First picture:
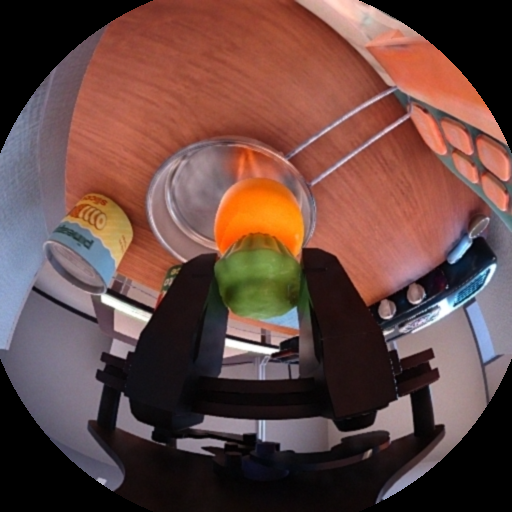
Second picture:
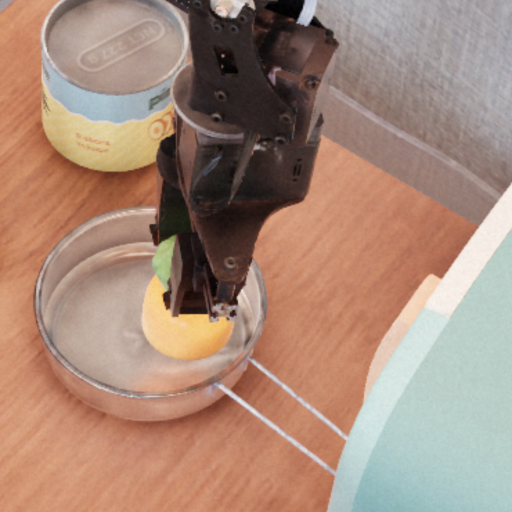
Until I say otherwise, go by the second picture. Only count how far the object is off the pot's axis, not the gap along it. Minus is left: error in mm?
15.8 mm

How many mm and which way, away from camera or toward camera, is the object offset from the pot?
16.0 mm toward the camera.

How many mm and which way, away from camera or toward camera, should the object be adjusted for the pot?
16.0 mm away from the camera.

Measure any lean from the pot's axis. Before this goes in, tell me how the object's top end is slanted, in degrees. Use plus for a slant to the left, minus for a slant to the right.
-2°

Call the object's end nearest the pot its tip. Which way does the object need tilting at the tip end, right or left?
Right
